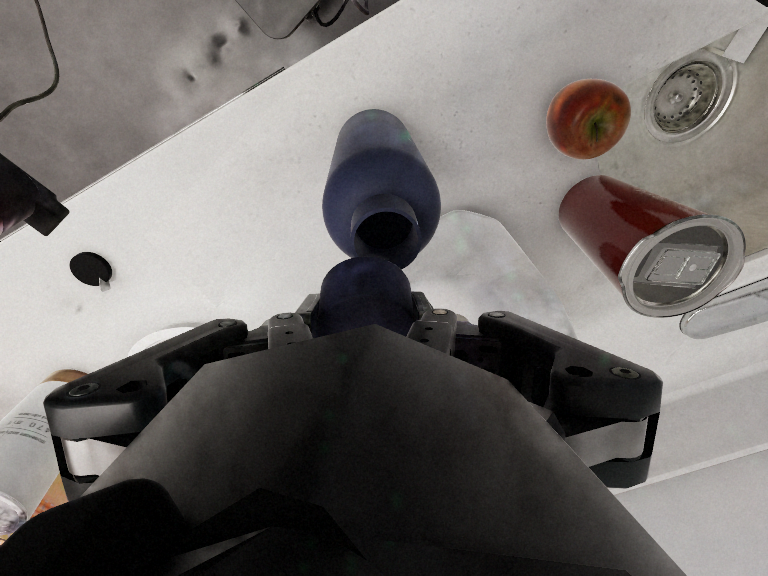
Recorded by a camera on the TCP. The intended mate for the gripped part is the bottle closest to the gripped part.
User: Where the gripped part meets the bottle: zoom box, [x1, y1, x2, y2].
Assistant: [280, 100, 500, 320]
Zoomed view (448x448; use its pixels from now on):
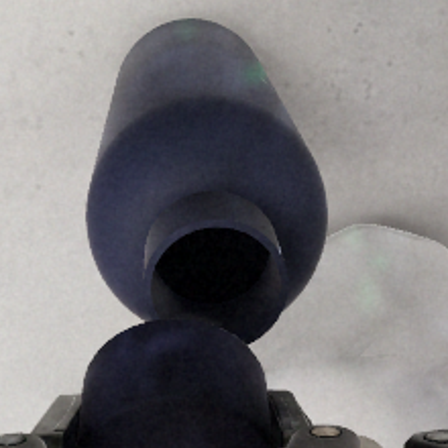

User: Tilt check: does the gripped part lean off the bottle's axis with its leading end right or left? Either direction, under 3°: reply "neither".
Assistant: neither

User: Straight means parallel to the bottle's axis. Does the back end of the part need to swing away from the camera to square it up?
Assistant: No

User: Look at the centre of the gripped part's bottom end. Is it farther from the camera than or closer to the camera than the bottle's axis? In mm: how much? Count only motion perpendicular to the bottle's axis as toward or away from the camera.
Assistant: Farther, 14 mm
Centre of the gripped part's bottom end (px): [175, 391]
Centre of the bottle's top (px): [216, 289]
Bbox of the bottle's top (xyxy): [142, 219, 288, 352]
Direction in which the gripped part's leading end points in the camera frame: [-0.03, -0.64, 0.77]
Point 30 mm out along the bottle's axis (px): [223, 347]
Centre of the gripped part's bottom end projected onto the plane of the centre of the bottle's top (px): [174, 340]
